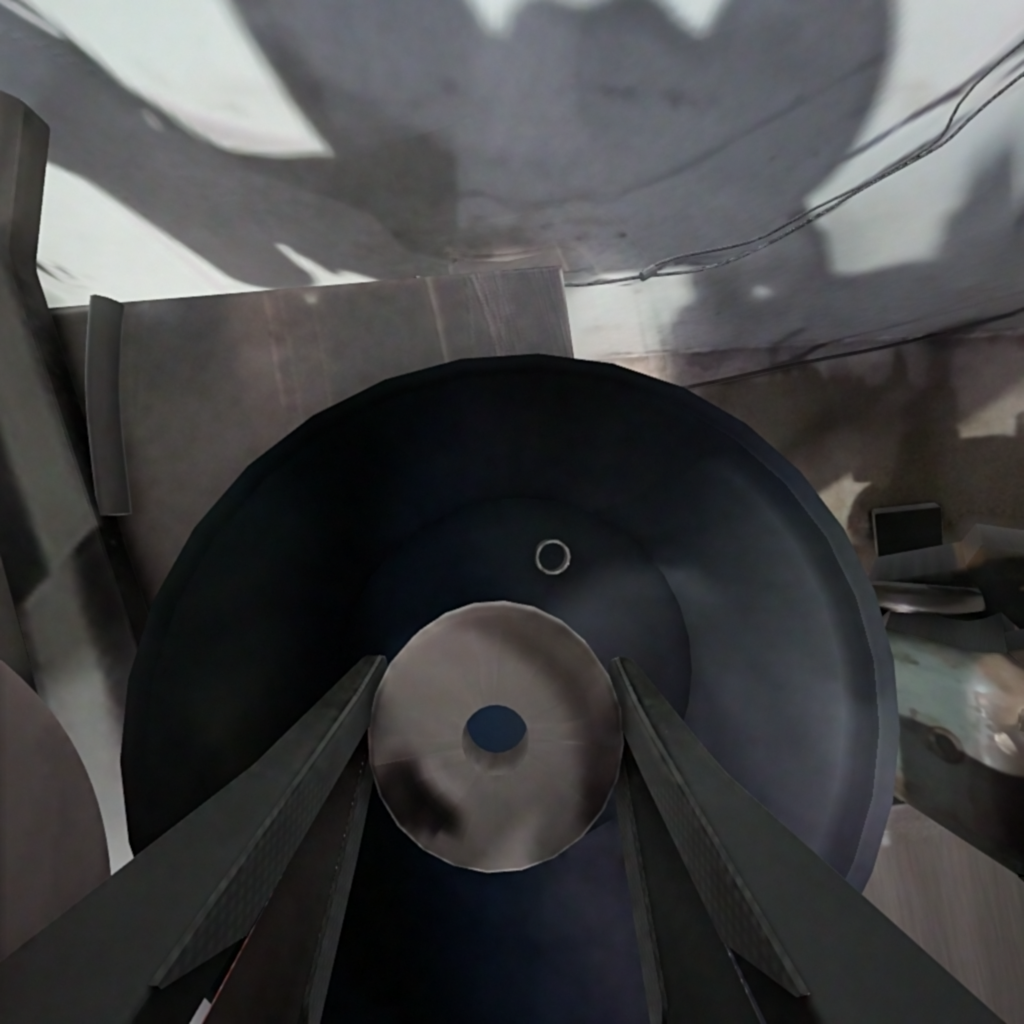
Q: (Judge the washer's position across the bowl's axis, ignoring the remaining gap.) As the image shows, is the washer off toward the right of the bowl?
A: No

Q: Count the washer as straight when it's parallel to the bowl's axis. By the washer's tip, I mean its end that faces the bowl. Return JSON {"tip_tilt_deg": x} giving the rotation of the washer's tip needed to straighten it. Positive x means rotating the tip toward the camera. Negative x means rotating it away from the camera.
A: {"tip_tilt_deg": 6}

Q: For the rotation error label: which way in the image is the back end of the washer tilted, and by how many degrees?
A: Left, 3°

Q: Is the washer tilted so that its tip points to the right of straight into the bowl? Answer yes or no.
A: yes

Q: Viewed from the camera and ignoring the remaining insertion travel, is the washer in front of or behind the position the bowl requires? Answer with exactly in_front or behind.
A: in_front
